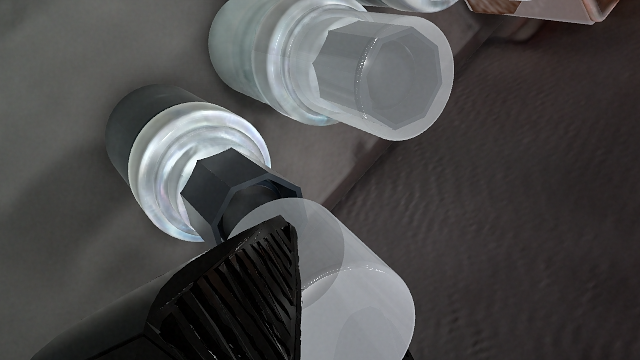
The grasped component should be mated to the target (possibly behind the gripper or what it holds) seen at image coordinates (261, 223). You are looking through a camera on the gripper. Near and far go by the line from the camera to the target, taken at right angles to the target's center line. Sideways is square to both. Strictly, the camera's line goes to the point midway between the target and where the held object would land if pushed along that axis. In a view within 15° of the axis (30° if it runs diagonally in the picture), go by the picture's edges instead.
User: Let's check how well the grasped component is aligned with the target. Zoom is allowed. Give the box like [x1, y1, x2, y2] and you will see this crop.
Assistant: [120, 110, 370, 360]
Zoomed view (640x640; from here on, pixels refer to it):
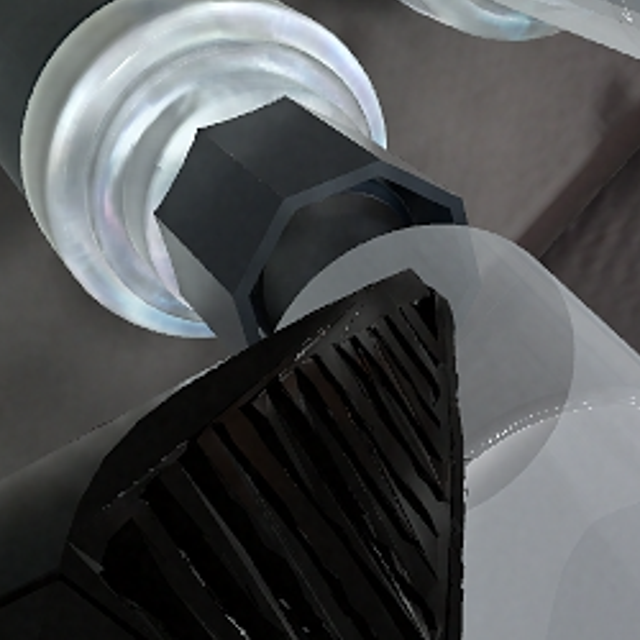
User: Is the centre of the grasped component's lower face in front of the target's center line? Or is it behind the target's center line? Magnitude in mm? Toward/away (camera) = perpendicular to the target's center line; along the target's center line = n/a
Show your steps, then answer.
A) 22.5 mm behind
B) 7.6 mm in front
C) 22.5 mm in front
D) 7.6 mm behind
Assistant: Leading end at [422, 381], target at [363, 291]
Gap along the axis ≈ 6.2 mm
Pushed straight on, it lands at [394, 355]
Its miss has a component of 65.5 px away from the viewer
Scale that way ≈ 8.6 px/mm
Offset = 65.5 / 8.6 = 7.6 mm
=> D
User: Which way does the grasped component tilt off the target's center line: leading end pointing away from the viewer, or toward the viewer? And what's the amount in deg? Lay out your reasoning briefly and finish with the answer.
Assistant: If it were straight, the grasped component would be seen about 37° from end-on
It's seen about 32° from end-on
Its tail end leans 37 - 32 = 5° toward the viewer, so its leading end points away from the viewer
=> 5° away
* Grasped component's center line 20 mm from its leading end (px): [499, 485]
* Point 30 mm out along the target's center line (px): [521, 427]
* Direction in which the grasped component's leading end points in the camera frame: [-0.37, -0.31, 0.88]
